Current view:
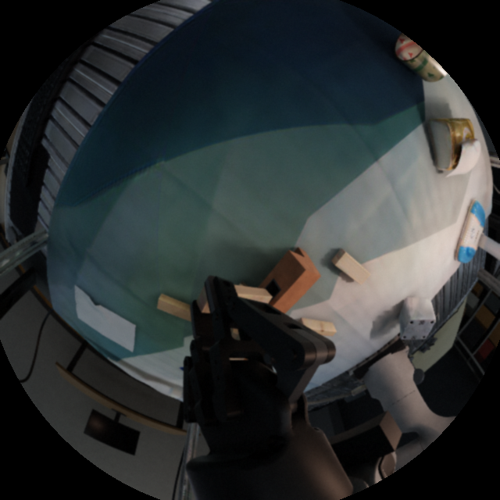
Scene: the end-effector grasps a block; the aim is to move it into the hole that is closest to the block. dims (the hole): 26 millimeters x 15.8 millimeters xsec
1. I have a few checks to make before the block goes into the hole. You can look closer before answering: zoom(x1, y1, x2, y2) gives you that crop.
zoom(180, 250, 300, 370)
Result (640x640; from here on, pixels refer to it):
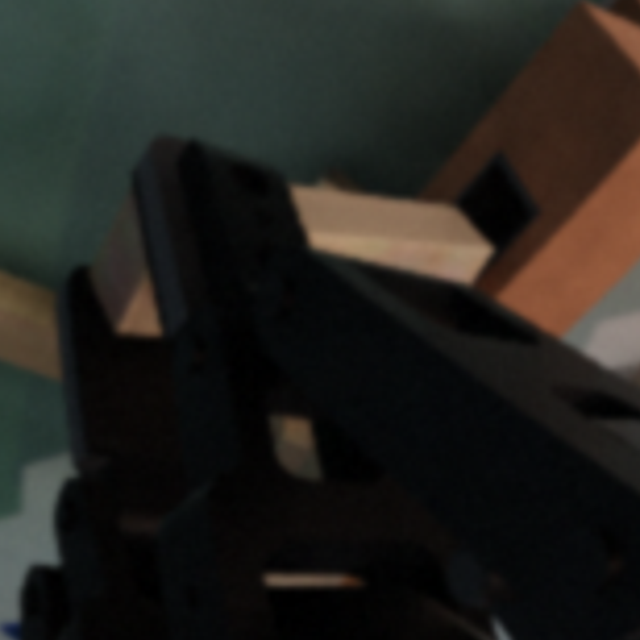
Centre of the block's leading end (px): (444, 272)
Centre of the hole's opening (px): (475, 229)
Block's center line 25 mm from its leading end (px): (357, 268)
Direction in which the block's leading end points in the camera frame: [0.71, 0.23, 0.66]
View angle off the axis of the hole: 43°
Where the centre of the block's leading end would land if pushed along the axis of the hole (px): (458, 274)
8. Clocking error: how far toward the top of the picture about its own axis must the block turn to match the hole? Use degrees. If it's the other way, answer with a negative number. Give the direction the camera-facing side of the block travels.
-9
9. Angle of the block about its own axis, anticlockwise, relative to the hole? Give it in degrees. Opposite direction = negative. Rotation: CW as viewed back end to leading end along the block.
9
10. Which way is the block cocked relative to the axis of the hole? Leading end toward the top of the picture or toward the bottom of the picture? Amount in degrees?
3° up
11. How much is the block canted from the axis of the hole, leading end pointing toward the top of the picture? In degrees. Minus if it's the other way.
3
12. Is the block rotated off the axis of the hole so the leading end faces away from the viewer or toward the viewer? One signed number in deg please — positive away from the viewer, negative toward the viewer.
4
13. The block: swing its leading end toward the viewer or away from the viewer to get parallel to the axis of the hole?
Toward
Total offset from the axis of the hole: 10.3 mm
